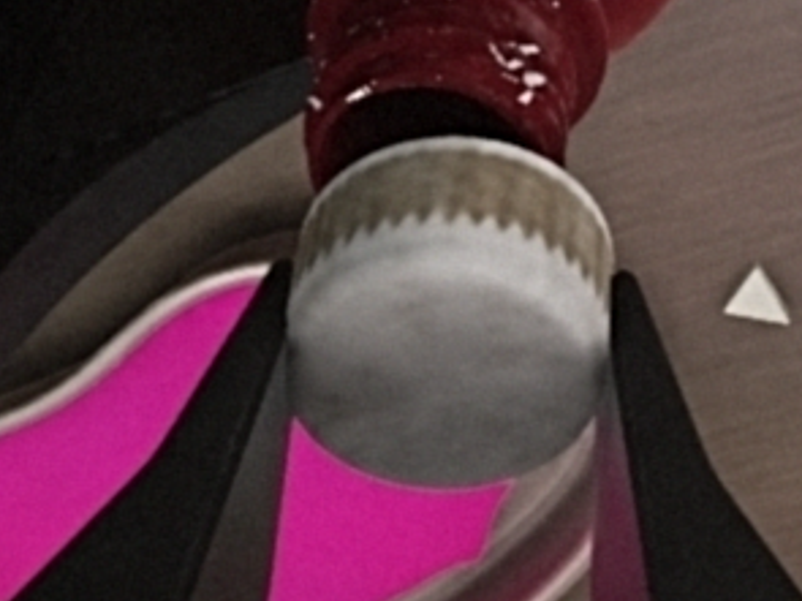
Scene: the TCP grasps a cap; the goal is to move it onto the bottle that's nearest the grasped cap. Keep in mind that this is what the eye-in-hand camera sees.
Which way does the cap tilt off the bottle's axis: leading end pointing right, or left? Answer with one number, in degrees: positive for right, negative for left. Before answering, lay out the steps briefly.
Leading end at (457, 257)
10 mm back along its center line: (447, 338)
If it were straight, that would be at (441, 339)
The difference has a component of 6.4 px right
At about 10.94 px/mm, that's 6.4 / 10.94 = 0.6 mm
Its back end leans asin(0.6 / 10) = 3° that way, so its leading end points left
Final answer: -3
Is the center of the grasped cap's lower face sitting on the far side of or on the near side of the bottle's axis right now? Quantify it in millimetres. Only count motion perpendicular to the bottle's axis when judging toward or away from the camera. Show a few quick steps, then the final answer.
Leading end at (457, 257), bottle at (427, 173)
Gap along the axis ≈ 6.4 mm
Pushed straight on, it lands at (466, 210)
Its miss has a component of 28.9 px to the far side
Scale that way ≈ 7.62 px/mm
Offset = 28.9 / 7.62 = 3.8 mm
Final answer: 3.8 mm to the far side
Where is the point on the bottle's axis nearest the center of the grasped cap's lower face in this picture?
(416, 219)
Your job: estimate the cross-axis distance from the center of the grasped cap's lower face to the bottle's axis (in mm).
6.0
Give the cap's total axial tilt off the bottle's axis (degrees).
4
